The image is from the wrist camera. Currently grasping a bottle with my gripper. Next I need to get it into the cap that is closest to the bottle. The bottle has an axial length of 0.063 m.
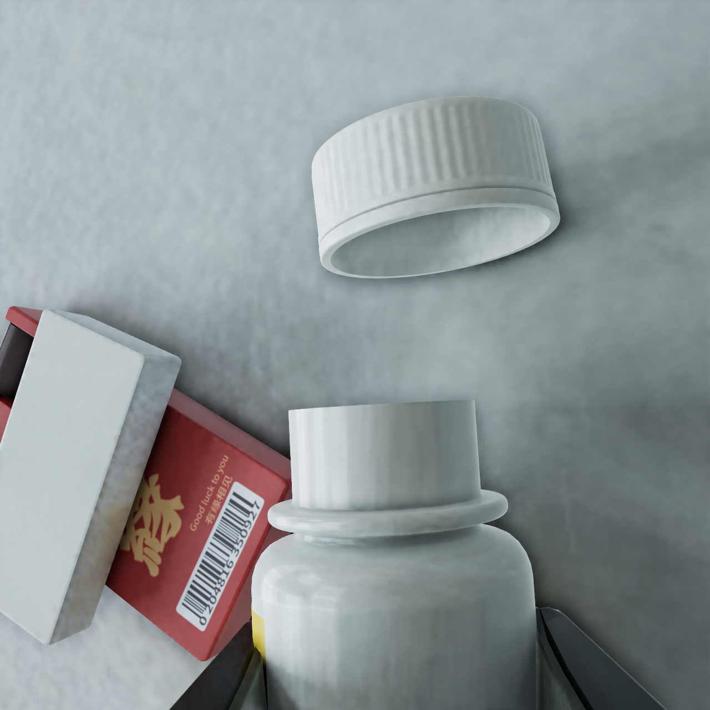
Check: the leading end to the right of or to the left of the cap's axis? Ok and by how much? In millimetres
left, 10.9 mm
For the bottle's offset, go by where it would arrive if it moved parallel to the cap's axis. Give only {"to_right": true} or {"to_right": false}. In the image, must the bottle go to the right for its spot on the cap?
{"to_right": true}
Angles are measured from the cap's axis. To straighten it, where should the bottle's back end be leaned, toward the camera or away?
It should be leaned toward the camera.
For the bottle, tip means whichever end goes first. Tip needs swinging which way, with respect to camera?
Away from the camera.
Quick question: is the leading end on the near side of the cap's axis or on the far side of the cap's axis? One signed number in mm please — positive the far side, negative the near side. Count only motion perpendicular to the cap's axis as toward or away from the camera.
0.0
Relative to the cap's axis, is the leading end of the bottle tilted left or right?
right
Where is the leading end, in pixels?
[381, 405]
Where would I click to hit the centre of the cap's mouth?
[438, 246]
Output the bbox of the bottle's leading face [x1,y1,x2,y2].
[288, 400, 474, 410]
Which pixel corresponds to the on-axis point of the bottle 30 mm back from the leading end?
[394, 635]
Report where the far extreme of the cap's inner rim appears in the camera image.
[437, 271]
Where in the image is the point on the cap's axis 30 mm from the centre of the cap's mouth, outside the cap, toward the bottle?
[473, 466]
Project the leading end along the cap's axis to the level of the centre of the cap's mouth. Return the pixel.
[359, 259]
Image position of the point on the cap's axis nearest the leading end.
[462, 393]
